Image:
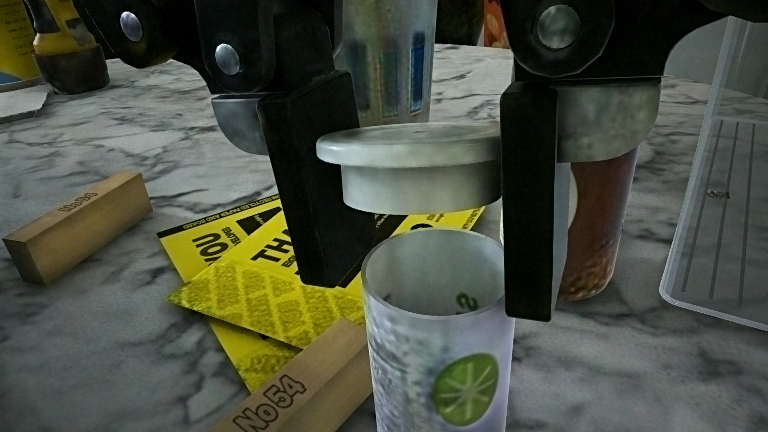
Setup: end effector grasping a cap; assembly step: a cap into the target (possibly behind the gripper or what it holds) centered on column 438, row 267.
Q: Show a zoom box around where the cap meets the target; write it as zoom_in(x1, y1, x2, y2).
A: zoom_in(230, 80, 570, 420)
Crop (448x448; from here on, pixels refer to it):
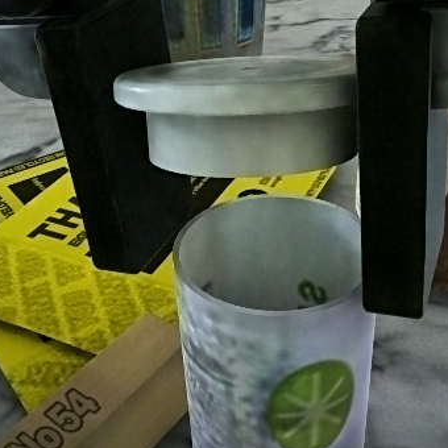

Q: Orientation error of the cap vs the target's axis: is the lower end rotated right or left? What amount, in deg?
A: Right, 1 deg

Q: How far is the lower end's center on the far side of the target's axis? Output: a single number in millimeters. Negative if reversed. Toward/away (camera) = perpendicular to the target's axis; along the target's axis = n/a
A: -0.3

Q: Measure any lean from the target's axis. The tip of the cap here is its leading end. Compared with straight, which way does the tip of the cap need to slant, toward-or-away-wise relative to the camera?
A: Away from the camera

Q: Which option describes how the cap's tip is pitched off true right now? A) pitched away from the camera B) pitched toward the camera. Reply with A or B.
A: B

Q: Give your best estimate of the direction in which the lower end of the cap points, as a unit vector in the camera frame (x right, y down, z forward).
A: [0.05, 0.96, 0.26]

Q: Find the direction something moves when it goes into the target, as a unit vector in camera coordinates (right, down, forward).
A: [0.06, 0.87, 0.49]

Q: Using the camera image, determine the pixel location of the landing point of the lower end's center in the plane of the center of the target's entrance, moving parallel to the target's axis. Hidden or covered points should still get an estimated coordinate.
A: (254,248)

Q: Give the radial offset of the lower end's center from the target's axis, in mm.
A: 2.9 mm
